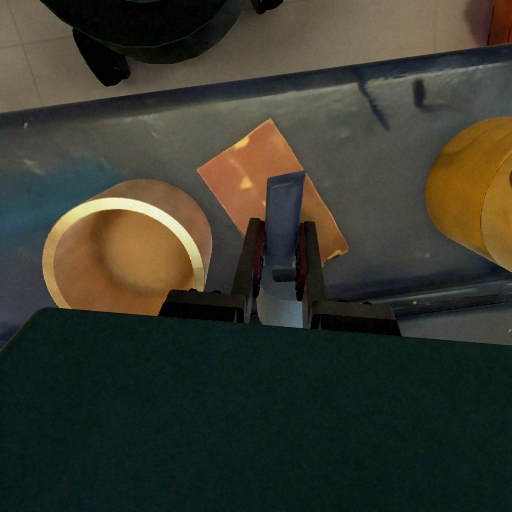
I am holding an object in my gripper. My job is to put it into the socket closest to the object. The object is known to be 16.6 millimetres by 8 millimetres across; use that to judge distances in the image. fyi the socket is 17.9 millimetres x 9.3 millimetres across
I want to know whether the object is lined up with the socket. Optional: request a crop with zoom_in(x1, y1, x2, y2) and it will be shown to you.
zoom_in(160, 120, 360, 320)
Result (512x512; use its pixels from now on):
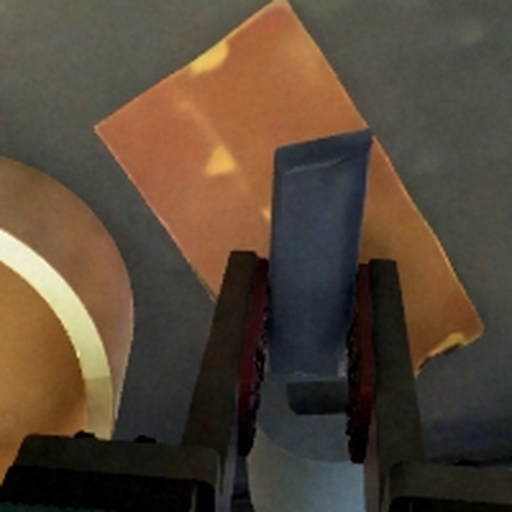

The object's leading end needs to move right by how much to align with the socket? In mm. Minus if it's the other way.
5.6

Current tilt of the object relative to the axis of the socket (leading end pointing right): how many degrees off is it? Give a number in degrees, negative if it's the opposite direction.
-1

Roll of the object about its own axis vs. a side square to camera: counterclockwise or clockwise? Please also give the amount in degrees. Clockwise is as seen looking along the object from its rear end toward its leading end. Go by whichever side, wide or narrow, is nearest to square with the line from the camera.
counterclockwise, 1°

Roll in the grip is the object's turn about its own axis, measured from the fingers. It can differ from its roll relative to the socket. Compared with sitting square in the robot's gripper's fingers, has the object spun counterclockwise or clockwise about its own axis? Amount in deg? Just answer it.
0°

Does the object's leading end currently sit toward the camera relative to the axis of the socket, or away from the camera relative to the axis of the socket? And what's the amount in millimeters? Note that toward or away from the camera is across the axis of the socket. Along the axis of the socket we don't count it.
toward, 3.7 mm

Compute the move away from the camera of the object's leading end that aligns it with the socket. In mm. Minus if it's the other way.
3.7

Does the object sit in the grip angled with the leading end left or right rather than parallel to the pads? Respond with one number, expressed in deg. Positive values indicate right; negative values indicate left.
0

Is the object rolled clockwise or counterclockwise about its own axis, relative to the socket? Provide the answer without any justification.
clockwise

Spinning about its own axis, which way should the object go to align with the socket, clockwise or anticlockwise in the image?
It should go anticlockwise.

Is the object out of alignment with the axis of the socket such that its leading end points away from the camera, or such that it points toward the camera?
toward

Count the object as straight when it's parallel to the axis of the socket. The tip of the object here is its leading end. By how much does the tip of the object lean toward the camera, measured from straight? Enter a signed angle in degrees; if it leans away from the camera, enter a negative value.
10°
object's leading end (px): (304, 368)
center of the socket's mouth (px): (328, 397)
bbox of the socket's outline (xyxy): [286, 379, 371, 416]
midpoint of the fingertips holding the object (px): (310, 294)
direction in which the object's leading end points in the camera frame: [-0.02, 0.78, 0.62]
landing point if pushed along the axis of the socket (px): (301, 408)
